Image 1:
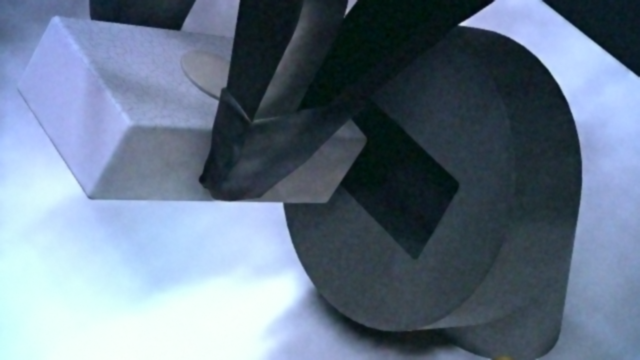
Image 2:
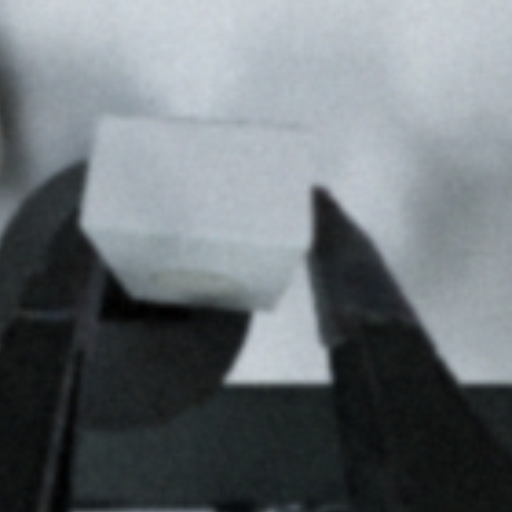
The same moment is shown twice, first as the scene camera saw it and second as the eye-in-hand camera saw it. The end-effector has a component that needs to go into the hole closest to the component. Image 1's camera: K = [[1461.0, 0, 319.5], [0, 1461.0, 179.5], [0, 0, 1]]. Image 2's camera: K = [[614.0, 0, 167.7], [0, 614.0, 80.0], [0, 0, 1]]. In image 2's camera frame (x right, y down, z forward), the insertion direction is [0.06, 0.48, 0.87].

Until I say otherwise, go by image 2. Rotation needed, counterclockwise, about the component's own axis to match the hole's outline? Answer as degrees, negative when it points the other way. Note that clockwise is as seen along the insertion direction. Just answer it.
6
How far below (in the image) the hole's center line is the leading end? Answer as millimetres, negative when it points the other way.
-1.3
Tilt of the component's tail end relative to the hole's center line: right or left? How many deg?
0°
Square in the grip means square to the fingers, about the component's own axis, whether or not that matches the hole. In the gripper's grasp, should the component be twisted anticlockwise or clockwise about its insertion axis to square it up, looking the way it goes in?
Anticlockwise
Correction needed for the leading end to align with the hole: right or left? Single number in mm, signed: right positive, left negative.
-22.9
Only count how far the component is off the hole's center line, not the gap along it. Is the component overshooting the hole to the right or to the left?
right
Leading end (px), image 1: (308, 122)
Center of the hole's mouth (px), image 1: (388, 174)
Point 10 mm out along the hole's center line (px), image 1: (358, 173)
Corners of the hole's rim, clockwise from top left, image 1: (361, 90), (460, 184), (415, 262), (321, 165)
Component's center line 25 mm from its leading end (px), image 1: (230, 117)
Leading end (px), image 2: (204, 265)
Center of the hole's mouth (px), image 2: (120, 277)
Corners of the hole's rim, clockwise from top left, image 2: (54, 237), (189, 236), (190, 320), (46, 320)
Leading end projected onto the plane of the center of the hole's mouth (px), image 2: (204, 271)
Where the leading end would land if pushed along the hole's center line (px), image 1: (329, 124)
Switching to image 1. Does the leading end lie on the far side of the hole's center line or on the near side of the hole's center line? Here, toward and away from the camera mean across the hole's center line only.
Far side
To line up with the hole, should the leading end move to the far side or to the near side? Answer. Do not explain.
Near side
